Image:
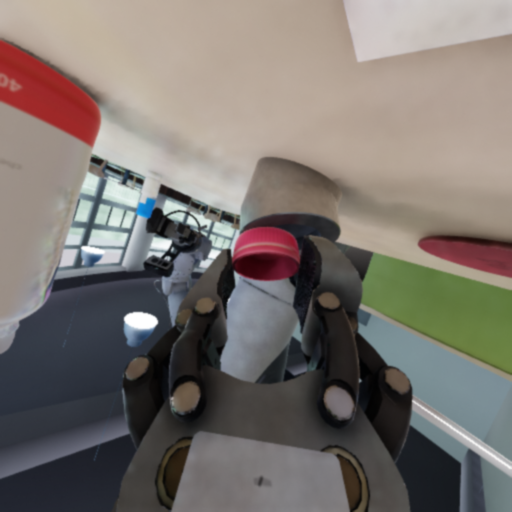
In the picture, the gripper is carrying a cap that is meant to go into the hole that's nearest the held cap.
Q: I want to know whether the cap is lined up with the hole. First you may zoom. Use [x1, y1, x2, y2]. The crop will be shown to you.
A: [130, 180, 340, 390]
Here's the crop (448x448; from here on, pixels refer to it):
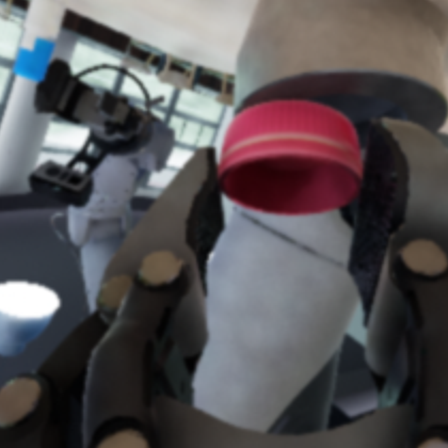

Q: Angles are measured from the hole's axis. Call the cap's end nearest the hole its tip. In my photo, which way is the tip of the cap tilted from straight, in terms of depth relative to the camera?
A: Away from the camera

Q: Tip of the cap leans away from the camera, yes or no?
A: Yes

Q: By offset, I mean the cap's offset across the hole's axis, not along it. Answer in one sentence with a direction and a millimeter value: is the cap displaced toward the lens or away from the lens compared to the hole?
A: It is displaced 5 mm toward the lens.

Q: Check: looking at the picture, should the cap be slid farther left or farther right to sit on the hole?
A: Farther right

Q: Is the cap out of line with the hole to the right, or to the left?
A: left

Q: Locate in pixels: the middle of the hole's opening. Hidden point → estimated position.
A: (337,127)

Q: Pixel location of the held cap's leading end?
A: (290,136)

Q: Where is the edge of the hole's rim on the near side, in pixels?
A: (340,93)

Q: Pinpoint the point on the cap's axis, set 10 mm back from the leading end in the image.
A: (290,165)

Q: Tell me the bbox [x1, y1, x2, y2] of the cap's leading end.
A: [226, 97, 355, 166]

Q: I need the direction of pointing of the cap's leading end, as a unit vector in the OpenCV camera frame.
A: [0.04, -0.88, 0.48]

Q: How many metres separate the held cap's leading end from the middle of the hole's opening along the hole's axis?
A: 0.005 m

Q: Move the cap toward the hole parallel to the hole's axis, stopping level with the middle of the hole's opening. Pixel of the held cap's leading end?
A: (290,121)

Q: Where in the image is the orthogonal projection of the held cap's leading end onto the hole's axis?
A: (338,141)
